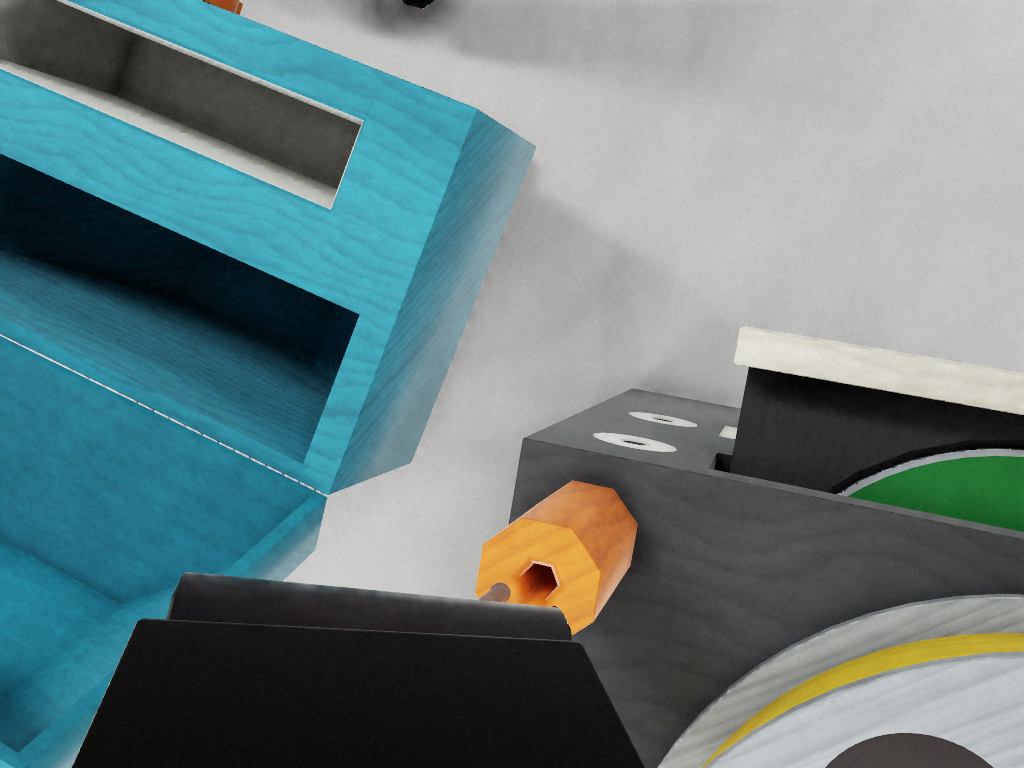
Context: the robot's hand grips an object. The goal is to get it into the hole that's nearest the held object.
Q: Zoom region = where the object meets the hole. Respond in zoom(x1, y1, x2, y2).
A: zoom(430, 510, 580, 660)
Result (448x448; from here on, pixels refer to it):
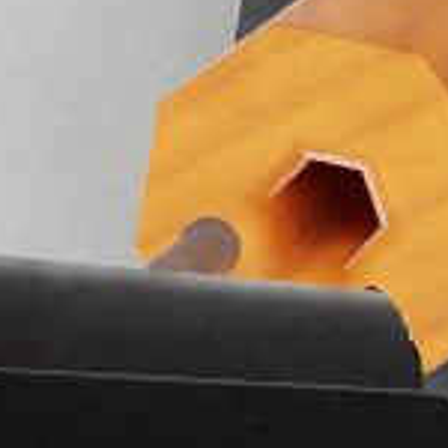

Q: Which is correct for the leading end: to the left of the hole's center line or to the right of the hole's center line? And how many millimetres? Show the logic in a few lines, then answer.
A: Leading end at (219, 240), hole at (319, 218)
Gap along the axis ≈ 7.2 mm
Pushed straight in, it lands at (251, 210)
Its miss has a component of 68.1 px to the left
Scale that way ≈ 16.36 px/mm
Offset = 68.1 / 16.36 = 4.2 mm
Final answer: 4.2 mm left

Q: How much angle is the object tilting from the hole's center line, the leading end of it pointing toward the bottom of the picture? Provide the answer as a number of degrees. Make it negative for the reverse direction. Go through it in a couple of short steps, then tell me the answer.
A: Leading end at (219, 240)
10 mm back along its center line: (161, 287)
If it were straight, that would be at (171, 285)
The difference has a component of 2.7 px toward the bottom of the picture
At about 18.08 px/mm, that's 2.7 / 18.08 = 0.1 mm
Its back end leans asin(0.1 / 10) = 1° that way, so its leading end points toward the top of the picture
Final answer: -1

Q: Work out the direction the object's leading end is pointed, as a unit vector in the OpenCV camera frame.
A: [0.31, -0.08, 0.95]

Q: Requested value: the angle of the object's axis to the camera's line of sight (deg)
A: 24

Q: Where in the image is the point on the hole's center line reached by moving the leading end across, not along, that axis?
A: (289, 248)
